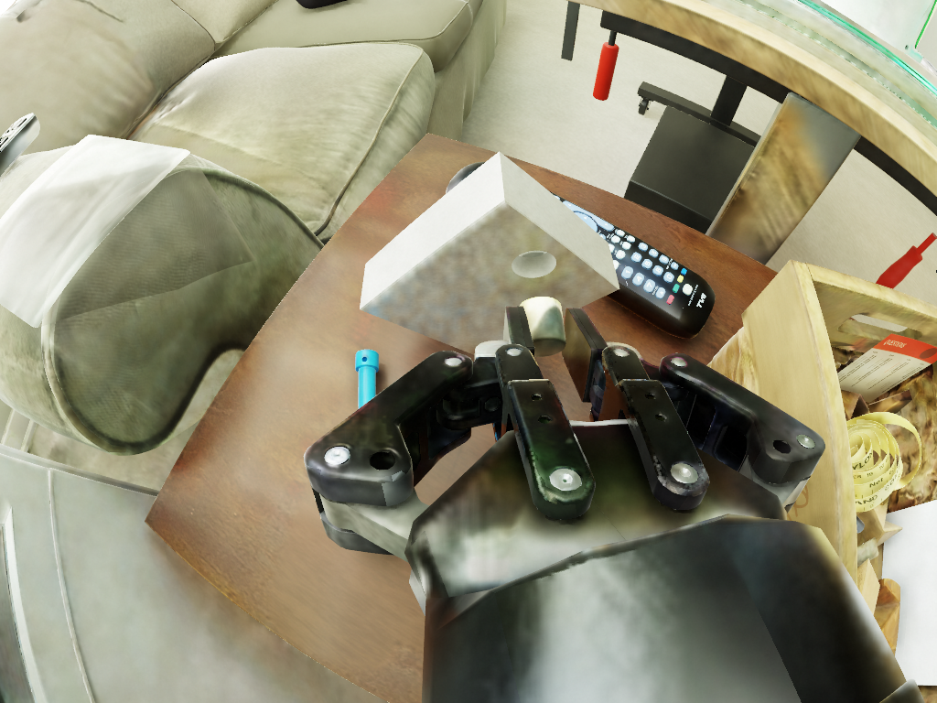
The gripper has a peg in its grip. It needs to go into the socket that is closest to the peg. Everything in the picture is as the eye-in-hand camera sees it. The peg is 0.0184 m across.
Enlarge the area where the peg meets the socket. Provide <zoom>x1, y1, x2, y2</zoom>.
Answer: <zoom>470, 220, 640, 390</zoom>
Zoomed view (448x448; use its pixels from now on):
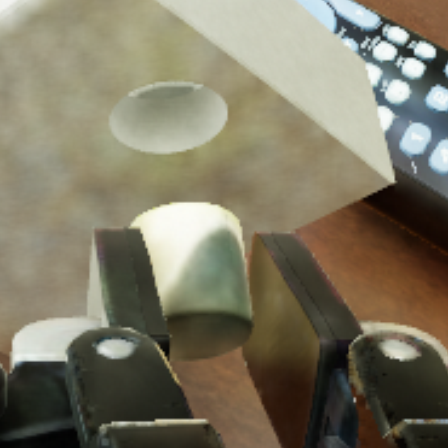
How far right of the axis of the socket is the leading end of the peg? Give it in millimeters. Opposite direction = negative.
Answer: 0.0
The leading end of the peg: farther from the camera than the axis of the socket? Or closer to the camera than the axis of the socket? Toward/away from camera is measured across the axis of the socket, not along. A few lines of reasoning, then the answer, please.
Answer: Leading end at (182, 228), socket at (168, 118)
Gap along the axis ≈ 17.2 mm
Pushed straight in, it lands at (172, 142)
Its miss has a component of 23.9 px farther from the camera
Scale that way ≈ 3.57 px/mm
Offset = 23.9 / 3.57 = 6.7 mm
Answer: farther
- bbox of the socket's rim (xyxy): [109, 81, 227, 153]
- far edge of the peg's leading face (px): (185, 256)
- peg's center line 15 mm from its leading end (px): (191, 312)
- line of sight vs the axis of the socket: 53°
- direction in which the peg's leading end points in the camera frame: [-0.02, -0.91, 0.42]
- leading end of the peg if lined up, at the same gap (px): (179, 206)
